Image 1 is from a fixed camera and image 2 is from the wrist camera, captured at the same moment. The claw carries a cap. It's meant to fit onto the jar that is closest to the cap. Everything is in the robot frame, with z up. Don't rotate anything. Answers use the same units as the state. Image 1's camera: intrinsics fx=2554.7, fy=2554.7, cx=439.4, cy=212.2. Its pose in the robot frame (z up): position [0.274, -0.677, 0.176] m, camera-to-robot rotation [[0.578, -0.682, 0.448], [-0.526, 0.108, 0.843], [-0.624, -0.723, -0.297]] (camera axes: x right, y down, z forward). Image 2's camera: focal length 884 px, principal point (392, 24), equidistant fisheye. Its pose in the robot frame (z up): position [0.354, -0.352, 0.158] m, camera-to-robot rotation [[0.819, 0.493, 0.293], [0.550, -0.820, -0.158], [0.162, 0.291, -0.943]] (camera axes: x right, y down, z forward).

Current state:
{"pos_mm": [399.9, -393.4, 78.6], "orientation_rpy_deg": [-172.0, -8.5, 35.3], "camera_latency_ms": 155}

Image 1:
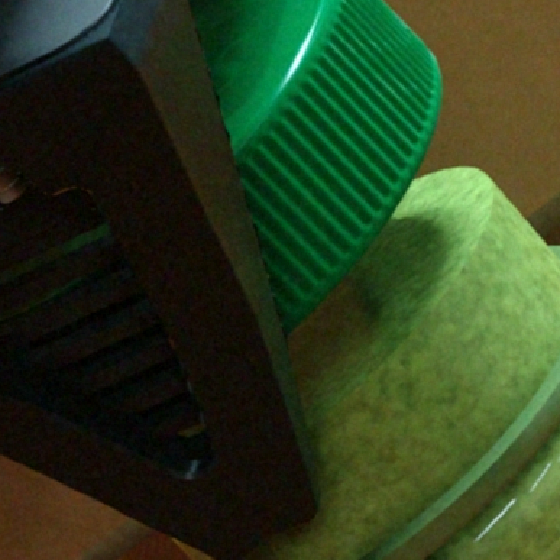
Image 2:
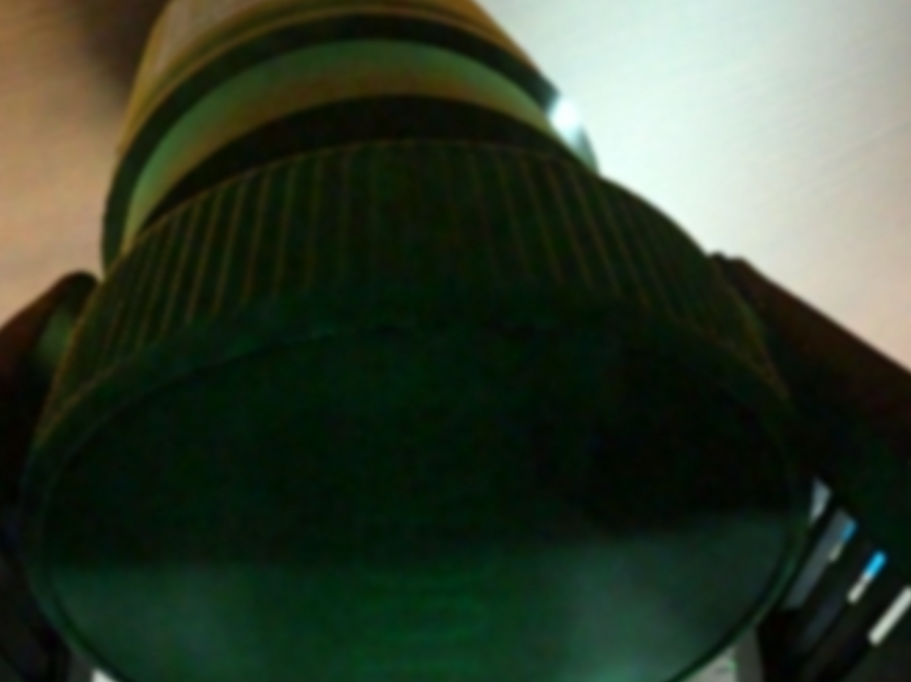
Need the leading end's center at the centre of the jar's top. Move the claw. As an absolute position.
[399.3, -392.9, 63.2]

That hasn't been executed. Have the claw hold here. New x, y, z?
[399.9, -393.4, 78.6]

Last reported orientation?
[-172.0, -8.5, 35.3]
